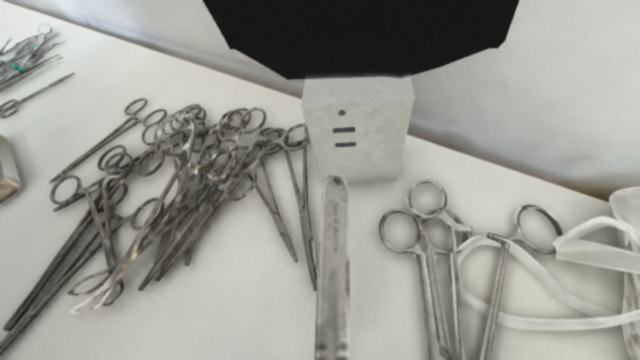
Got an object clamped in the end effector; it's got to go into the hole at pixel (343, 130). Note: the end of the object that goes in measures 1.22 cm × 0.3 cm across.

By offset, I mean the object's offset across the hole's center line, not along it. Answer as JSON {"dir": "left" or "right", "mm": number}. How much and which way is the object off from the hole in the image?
{"dir": "left", "mm": 3.8}
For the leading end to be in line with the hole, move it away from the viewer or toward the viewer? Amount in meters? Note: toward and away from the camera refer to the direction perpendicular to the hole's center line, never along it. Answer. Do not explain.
0.0026 m away
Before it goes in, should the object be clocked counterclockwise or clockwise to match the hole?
counterclockwise
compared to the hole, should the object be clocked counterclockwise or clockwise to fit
counterclockwise
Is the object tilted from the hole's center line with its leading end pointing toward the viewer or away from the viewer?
away
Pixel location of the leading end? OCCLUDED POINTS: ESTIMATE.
x=335, y=177
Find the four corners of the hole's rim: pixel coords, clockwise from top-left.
x=331, y=128, x=355, y=126, x=355, y=131, x=332, y=133
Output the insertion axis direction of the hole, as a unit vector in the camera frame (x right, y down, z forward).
[0.07, -0.85, 0.53]
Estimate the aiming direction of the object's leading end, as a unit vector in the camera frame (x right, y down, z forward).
[0.05, -0.80, 0.60]
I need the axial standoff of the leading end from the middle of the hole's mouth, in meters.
0.0341
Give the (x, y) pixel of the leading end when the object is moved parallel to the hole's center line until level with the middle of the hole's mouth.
x=337, y=126
